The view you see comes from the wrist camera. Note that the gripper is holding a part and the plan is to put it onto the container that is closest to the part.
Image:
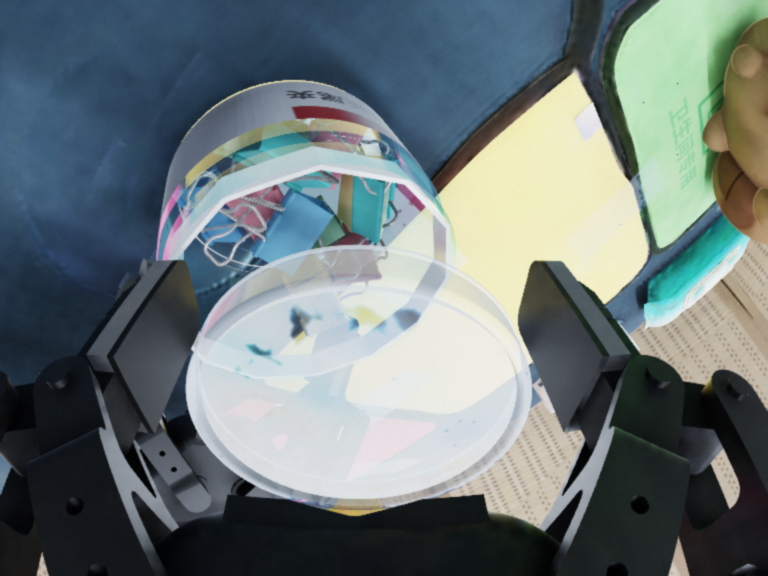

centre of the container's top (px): (317, 298)
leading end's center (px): (358, 397)
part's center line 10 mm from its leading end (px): (359, 421)
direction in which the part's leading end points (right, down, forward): [-0.05, -0.52, 0.86]
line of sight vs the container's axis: 50°
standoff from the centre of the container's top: 29.1 mm
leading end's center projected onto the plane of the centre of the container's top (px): (334, 325)
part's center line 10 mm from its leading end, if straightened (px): (368, 425)
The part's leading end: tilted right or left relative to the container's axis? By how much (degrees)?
14° right
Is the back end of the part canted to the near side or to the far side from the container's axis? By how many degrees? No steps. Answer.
20° to the near side
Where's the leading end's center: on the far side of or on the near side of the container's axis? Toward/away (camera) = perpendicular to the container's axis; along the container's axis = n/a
far side
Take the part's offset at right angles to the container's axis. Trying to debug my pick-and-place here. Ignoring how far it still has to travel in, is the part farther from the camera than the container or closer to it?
Farther
